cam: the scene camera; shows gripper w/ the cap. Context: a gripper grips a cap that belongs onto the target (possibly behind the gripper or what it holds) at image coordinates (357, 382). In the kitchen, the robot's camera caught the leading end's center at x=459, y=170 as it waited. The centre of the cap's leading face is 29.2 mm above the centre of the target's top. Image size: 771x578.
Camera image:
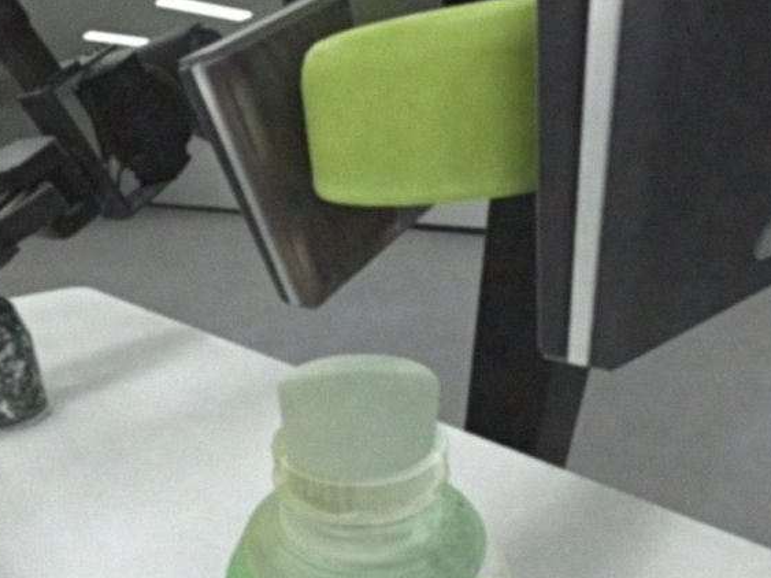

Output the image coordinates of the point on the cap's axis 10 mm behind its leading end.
x=461, y=45

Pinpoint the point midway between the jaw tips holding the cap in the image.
x=381, y=205

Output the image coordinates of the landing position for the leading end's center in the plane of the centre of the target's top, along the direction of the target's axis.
x=440, y=416

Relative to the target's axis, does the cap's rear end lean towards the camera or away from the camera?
towards

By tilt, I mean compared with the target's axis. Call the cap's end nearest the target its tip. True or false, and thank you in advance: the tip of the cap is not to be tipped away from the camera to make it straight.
True

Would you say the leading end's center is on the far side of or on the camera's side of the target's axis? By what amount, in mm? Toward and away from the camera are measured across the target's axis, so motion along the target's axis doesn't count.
11.6 mm to the camera's side
